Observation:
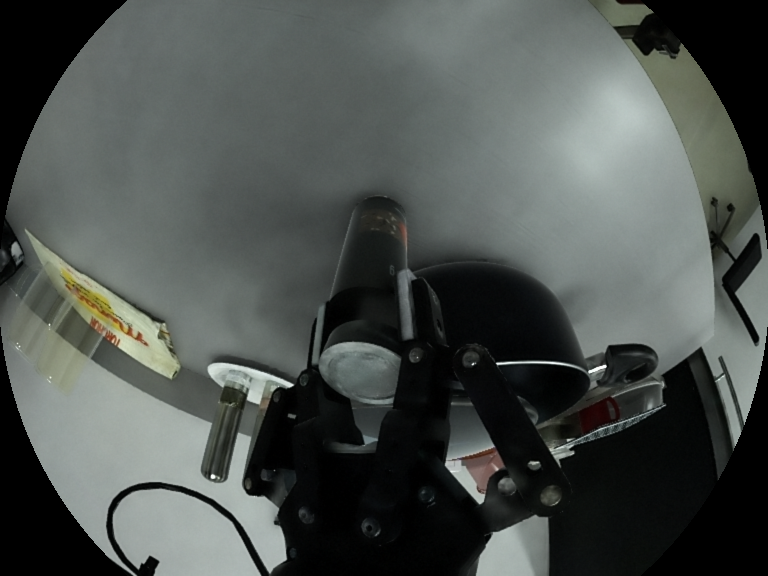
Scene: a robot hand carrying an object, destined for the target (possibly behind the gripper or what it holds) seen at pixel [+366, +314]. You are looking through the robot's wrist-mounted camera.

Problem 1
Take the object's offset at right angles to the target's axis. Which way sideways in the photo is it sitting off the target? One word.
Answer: right
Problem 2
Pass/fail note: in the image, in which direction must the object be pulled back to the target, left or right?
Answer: Left
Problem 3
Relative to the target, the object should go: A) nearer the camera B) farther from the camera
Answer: B
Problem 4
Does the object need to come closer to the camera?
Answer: No.
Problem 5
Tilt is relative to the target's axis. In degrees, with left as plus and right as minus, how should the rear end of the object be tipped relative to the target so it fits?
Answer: -7.9°
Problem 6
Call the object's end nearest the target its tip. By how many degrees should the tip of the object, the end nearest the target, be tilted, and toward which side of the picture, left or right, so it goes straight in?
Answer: 7.9° to the left
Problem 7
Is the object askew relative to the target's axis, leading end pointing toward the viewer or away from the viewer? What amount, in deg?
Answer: away, 11.2 degrees
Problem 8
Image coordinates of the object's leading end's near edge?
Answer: [377, 321]
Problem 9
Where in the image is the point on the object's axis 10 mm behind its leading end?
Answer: [367, 372]
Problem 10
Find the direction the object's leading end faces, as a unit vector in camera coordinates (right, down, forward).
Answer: [0.17, -0.56, 0.81]
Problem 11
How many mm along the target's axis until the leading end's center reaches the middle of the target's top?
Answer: 24.0 mm
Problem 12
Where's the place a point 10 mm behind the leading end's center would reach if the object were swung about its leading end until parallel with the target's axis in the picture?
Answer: [370, 375]
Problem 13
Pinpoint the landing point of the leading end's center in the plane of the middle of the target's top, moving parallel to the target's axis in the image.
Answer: [376, 312]
